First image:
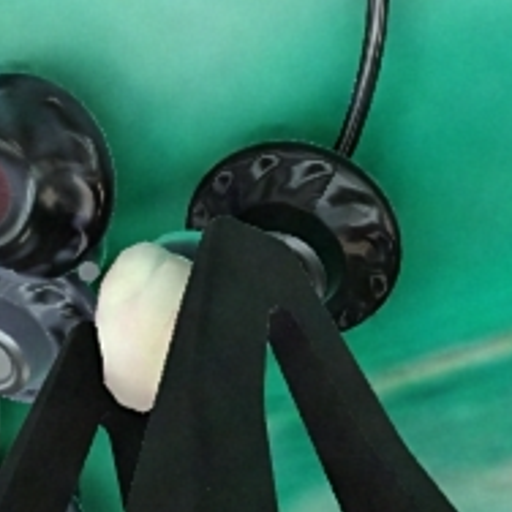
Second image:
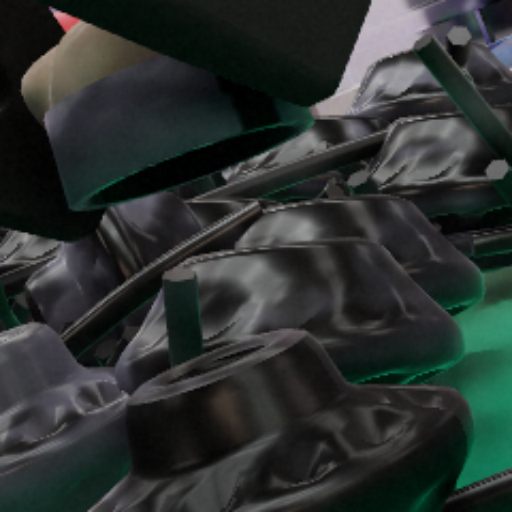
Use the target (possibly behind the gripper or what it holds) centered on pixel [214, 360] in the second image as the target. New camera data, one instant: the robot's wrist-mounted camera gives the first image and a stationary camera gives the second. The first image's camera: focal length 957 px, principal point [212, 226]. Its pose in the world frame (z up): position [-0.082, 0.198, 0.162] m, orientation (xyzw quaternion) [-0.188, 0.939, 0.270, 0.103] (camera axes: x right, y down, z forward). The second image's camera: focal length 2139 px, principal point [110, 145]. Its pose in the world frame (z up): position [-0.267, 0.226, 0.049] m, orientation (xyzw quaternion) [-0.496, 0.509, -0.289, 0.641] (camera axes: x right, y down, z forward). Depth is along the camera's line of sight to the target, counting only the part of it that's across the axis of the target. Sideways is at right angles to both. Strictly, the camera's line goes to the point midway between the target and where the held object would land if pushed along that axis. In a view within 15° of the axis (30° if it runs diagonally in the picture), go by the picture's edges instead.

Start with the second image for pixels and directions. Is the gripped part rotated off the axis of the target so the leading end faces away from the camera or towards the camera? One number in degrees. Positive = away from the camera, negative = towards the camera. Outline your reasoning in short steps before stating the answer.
If it were straight, the gripped part would be seen about 88° from end-on
It's seen about 97° from end-on
Its back end leans 97 - 88 = 9° away from the camera, so its leading end points towards the camera
Answer: -9
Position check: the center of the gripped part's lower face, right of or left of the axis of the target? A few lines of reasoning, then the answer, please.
Leading end at [192, 165], target at [214, 360]
Gap along the axis ≈ 17.3 mm
Pushed straight on, it lands at [258, 333]
Its miss has a component of 51.6 px right
Scale that way ≈ 10.63 px/mm
Offset = 51.6 / 10.63 = 4.9 mm
Answer: Right
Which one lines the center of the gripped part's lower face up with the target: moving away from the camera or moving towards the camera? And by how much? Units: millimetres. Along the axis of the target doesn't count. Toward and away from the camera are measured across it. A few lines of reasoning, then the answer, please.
The second image: leading end at [192, 165], target at [214, 360]
The first image: leading end at [203, 302], target at [274, 278]
Let g be the gap along the axis, d the offset away from the second image's camera, and s the offset to the right in the second image
s ≈ 4.9 mm
In the second image it looks 18.0 mm out along the axis: 0.99 g + 0.12 d = 18.0
In the first image it looks -8.5 mm across the axis (right is positive): -0.94 d - 0.34 s = -8.5
Solving: g = 17.3 mm, d = 7.3 mm
Answer: 7.3 mm towards
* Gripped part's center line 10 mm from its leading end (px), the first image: [173, 334]
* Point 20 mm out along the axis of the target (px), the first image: [243, 344]
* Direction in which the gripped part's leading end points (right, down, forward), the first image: [0.44, -0.41, 0.80]
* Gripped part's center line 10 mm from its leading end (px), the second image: [157, 68]
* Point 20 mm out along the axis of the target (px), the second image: [134, 159]
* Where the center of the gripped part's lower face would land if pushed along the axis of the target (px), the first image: [234, 248]
